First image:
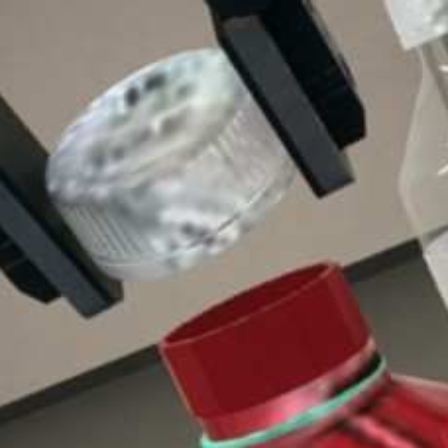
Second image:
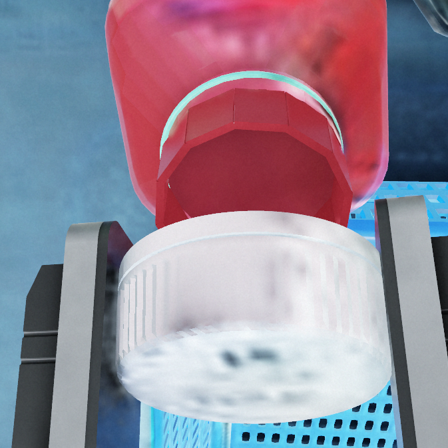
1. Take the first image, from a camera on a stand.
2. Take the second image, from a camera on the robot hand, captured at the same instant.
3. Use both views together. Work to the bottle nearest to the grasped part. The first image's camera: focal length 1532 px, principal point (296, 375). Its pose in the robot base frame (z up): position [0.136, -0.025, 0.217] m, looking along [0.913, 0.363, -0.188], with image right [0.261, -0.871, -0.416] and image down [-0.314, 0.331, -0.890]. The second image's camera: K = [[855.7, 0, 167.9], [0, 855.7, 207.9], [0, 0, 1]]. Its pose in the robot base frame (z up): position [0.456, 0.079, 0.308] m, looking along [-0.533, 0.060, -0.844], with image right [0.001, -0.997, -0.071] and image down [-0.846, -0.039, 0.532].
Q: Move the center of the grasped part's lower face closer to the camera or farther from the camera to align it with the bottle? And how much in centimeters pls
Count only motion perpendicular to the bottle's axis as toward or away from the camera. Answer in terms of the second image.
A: farther, 0.02 cm
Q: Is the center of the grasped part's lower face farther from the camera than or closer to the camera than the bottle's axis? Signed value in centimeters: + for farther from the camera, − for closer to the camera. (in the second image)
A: -0.02
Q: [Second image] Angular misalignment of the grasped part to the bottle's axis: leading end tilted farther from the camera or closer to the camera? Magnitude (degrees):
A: closer, 26.3°
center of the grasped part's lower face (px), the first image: (193, 197)
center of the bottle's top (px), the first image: (246, 303)
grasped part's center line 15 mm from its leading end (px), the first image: (148, 129)
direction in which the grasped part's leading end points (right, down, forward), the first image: [0.46, 0.67, 0.59]
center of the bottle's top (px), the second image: (252, 209)
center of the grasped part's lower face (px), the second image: (250, 279)
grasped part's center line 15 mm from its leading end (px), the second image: (252, 372)
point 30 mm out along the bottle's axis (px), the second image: (254, 321)
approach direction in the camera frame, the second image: [0.07, -0.53, 0.84]
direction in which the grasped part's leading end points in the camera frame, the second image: [0.03, -0.85, 0.52]
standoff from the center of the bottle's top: 2.02 cm
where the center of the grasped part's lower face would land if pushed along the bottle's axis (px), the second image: (249, 208)
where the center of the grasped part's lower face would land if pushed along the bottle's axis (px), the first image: (244, 304)
